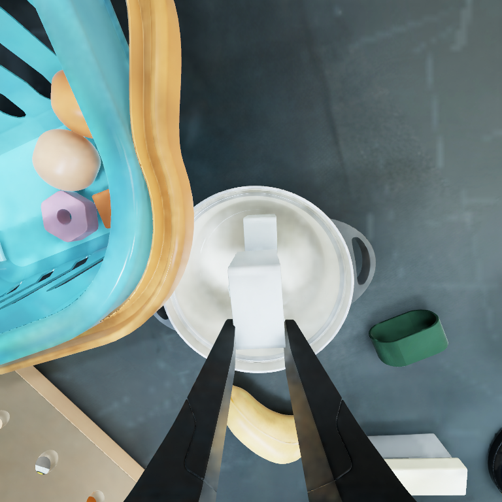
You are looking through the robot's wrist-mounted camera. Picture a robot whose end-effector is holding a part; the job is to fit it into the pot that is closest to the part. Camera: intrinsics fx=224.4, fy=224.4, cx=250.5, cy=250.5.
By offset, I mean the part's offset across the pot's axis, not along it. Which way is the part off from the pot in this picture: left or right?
right
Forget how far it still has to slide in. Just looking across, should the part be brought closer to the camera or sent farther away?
farther away
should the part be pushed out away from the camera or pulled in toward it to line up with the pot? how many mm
pushed out away from the camera, 5 mm
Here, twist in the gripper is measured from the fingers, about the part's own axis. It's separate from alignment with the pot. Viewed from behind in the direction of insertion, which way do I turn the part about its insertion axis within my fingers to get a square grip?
Clockwise
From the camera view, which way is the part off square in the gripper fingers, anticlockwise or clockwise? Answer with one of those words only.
anticlockwise
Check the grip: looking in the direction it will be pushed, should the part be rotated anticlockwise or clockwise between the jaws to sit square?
It should be rotated clockwise between the jaws.
